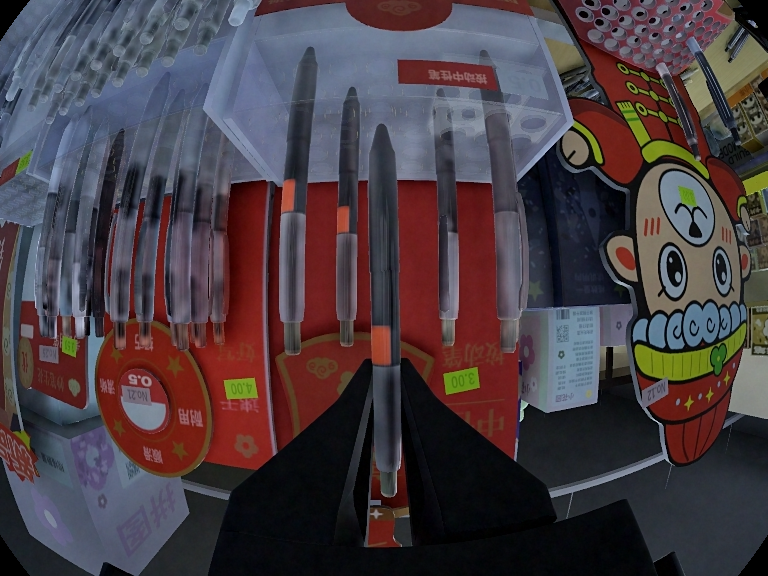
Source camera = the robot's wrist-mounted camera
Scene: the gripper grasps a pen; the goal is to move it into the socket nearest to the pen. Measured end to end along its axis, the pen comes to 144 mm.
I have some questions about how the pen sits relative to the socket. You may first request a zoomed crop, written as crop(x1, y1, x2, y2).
crop(320, 50, 460, 190)
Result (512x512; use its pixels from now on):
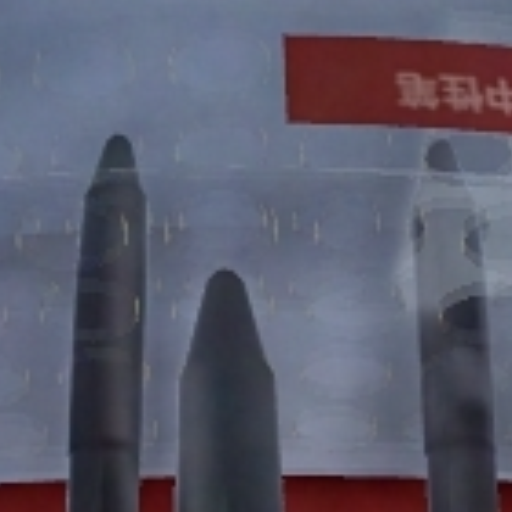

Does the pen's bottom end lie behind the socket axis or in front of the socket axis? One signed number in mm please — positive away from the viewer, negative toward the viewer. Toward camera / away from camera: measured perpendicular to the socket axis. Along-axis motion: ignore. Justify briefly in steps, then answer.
Leading end at [224, 274], socket at [221, 235]
Gap along the axis ≈ 9.7 mm
Pushed straight in, it lands at [223, 206]
Its miss has a component of 28.4 px toward the viewer
Scale that way ≈ 5.18 px/mm
Offset = 28.4 / 5.18 = 5.5 mm
Answer: -5.5

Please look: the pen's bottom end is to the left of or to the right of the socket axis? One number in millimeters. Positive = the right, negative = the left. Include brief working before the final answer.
Leading end at [224, 274], socket at [221, 235]
Gap along the axis ≈ 9.7 mm
Pushed straight in, it lands at [223, 206]
Its miss has a component of 3.0 px to the right
Scale that way ≈ 8.89 px/mm
Offset = 3.0 / 8.89 = 0.3 mm
Answer: 0.3

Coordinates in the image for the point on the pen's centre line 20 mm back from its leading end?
[227, 438]

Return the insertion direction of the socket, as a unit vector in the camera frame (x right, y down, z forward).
[-0.01, -1.00, 0.10]

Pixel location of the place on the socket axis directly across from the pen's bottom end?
[221, 301]

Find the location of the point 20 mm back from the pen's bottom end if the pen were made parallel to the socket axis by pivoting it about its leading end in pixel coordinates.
[226, 434]

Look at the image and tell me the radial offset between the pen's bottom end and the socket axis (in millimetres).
5.5 mm
